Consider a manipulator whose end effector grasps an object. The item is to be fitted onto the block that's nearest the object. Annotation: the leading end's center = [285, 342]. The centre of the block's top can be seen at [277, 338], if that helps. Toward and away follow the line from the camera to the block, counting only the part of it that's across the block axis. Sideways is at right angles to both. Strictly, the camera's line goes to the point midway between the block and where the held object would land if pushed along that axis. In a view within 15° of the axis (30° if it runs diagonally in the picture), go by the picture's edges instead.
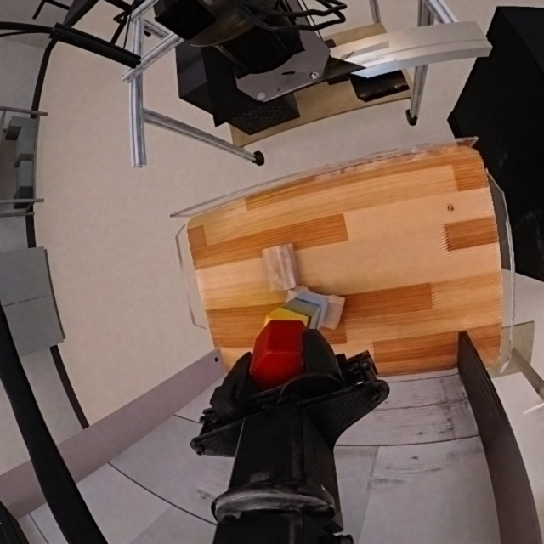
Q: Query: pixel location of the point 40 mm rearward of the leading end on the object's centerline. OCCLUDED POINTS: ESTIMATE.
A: [284, 376]
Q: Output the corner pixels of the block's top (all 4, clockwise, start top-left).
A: [265, 316], [297, 328], [289, 360], [258, 347]
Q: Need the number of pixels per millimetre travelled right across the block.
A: 1.3
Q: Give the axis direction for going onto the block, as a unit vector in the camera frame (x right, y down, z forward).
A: [0.41, -0.15, 0.90]
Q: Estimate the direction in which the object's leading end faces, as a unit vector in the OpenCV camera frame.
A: [0.05, -0.28, 0.96]
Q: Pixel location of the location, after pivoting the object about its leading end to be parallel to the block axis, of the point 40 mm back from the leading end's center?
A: [260, 367]
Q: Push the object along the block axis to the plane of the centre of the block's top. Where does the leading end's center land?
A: [292, 335]
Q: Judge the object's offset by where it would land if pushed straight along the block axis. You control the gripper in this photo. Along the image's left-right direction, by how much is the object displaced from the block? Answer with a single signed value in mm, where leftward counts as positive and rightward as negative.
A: -6.1 mm
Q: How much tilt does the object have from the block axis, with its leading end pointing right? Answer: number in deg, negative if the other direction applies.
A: -20
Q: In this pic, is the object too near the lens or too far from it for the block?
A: Too near
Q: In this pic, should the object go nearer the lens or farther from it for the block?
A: Farther
